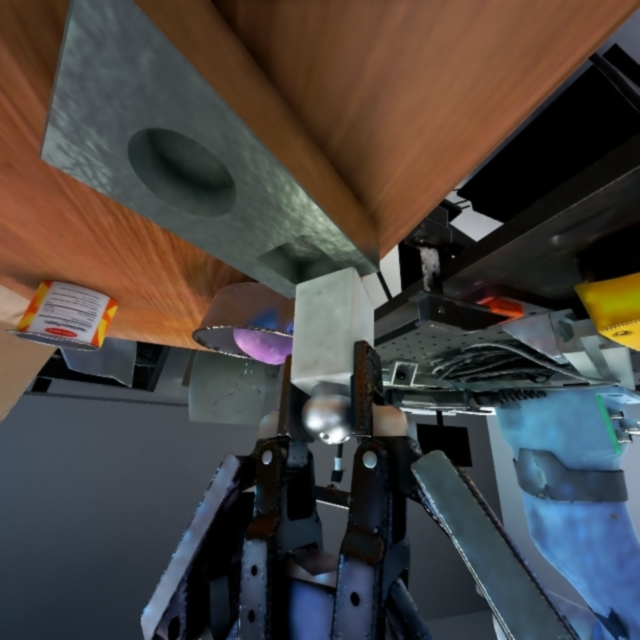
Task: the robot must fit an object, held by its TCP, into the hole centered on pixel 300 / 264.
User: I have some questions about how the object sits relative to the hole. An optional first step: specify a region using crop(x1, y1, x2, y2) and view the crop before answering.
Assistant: crop(180, 180, 500, 500)
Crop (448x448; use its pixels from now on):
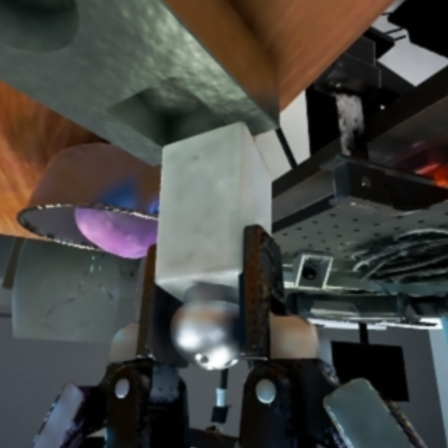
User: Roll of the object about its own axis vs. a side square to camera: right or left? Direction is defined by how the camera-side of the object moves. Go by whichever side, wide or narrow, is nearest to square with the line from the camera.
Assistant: Left
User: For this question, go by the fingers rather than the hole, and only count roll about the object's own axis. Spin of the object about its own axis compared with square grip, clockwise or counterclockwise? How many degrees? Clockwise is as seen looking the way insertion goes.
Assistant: 2° clockwise
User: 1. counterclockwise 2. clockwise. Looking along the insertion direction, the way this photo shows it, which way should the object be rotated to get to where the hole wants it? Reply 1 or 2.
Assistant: 1
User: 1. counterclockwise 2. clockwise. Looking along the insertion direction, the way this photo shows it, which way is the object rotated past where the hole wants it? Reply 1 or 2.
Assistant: 2
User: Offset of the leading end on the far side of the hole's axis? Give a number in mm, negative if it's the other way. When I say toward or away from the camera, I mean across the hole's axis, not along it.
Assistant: 11.4
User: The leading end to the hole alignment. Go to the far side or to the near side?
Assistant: Near side
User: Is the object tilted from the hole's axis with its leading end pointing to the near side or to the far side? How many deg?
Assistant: 15° to the far side
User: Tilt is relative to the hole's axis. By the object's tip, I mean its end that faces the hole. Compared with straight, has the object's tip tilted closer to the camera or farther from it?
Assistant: Farther from the camera.
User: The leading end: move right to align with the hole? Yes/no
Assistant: No
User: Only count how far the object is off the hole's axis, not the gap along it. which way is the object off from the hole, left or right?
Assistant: right
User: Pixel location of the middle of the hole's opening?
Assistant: (168, 118)
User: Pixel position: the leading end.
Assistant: (219, 161)
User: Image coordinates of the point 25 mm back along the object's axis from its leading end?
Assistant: (217, 211)
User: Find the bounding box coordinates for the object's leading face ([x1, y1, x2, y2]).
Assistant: [161, 118, 272, 194]
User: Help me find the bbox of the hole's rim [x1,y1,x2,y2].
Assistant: [103, 75, 231, 149]
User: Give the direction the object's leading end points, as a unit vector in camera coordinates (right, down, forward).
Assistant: [0.07, -0.81, 0.59]
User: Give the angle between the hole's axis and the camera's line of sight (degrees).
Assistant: 57
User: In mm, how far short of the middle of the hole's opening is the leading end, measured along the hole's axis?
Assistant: 11.1 mm
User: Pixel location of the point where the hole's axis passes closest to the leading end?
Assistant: (165, 143)
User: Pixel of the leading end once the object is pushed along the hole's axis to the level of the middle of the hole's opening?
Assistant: (220, 138)
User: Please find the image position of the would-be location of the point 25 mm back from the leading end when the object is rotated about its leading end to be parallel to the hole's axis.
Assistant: (216, 218)
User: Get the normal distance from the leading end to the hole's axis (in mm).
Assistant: 24.9
